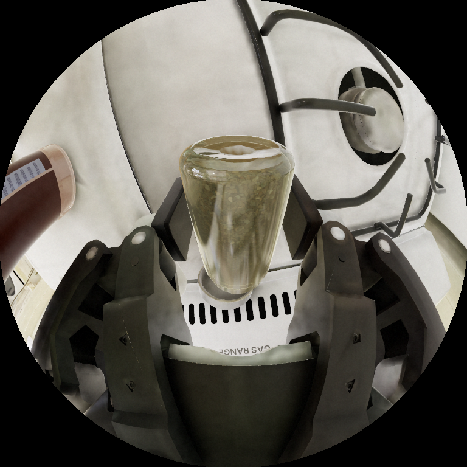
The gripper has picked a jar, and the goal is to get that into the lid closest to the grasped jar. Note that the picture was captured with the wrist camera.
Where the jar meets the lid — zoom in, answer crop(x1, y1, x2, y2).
crop(70, 80, 330, 340)
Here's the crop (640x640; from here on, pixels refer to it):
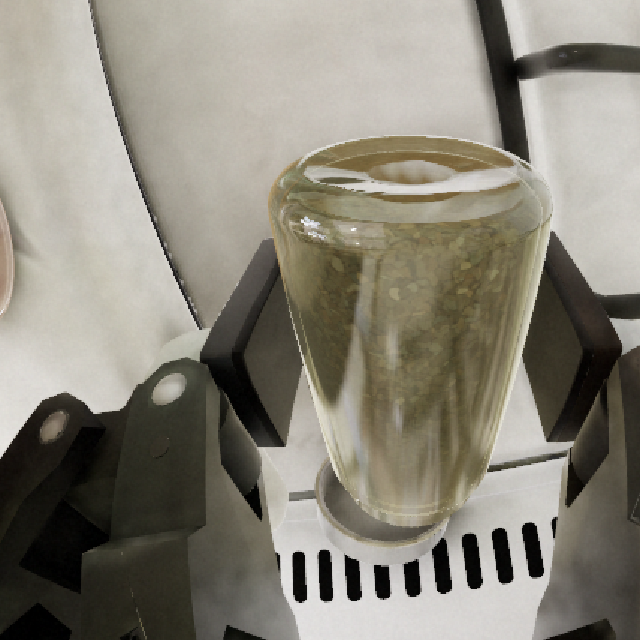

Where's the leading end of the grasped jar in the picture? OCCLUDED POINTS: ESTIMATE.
(410, 465)

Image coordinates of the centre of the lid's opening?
(386, 486)

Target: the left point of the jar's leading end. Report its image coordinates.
(346, 457)

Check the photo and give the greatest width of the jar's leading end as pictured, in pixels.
132 px

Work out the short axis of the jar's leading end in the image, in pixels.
113 px

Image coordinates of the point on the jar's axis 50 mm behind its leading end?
(411, 341)

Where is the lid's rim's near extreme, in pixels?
(375, 540)

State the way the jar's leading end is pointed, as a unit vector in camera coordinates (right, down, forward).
[0.01, 0.68, 0.73]

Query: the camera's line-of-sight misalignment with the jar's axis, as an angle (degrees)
30.2°

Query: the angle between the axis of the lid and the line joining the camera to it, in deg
38.8°

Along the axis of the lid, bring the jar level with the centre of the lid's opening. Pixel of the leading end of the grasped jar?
(406, 488)

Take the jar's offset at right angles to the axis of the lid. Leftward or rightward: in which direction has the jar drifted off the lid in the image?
Rightward

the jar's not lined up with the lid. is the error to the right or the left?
to the right

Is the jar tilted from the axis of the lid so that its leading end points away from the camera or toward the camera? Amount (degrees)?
Away, 12.3°

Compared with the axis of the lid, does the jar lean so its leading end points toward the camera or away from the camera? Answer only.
Away

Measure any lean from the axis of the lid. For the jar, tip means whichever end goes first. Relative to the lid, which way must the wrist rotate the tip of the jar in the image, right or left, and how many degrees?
Left, 6.0 degrees

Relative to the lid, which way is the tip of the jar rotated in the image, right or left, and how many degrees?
Right, 6.0 degrees

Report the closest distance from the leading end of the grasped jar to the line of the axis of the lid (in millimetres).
6 mm
